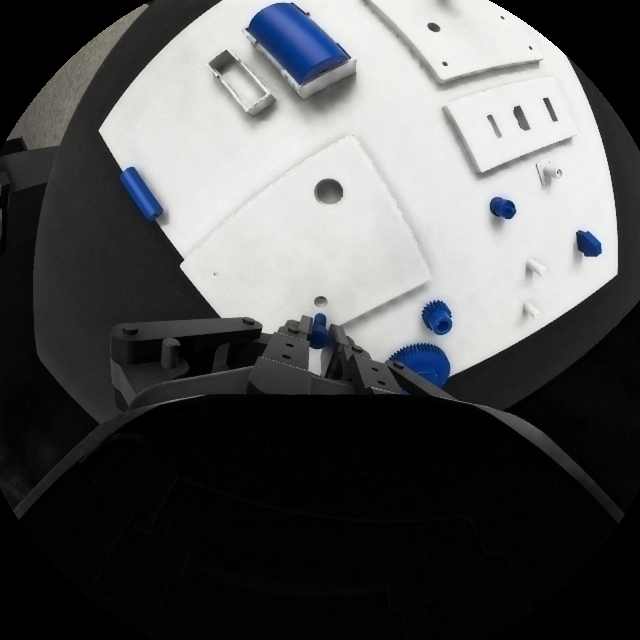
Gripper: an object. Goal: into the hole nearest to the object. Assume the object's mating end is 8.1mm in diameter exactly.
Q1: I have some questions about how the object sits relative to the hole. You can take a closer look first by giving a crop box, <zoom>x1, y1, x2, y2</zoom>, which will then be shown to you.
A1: <zoom>290, 280, 390, 380</zoom>
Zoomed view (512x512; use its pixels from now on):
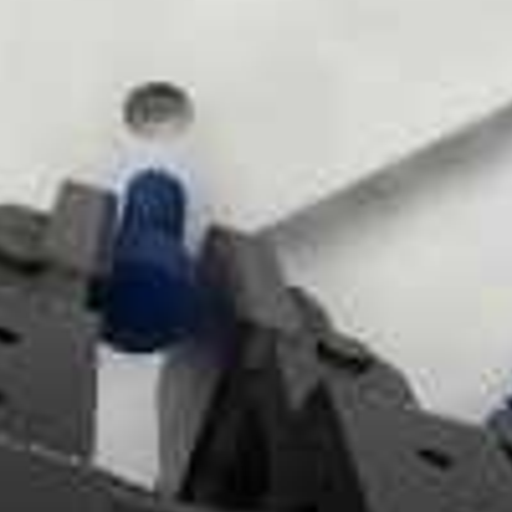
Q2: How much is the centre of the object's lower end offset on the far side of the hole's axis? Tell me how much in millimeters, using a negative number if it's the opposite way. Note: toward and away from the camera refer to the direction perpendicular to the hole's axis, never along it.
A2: 7.5
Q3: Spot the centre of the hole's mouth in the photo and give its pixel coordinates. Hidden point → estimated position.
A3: (158, 113)
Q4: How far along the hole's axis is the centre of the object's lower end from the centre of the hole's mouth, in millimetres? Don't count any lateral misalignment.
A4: 8.7 mm
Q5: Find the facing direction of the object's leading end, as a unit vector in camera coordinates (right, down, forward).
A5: [0.08, -0.46, 0.89]
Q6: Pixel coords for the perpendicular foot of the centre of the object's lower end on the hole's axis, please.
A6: (152, 145)
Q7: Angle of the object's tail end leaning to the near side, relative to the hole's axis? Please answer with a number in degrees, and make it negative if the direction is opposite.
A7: 4.3
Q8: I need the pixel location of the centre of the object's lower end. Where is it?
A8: (156, 196)
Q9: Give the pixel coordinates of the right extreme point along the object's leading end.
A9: (187, 202)
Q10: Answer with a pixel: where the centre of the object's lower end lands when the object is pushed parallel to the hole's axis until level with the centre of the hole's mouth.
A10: (162, 163)
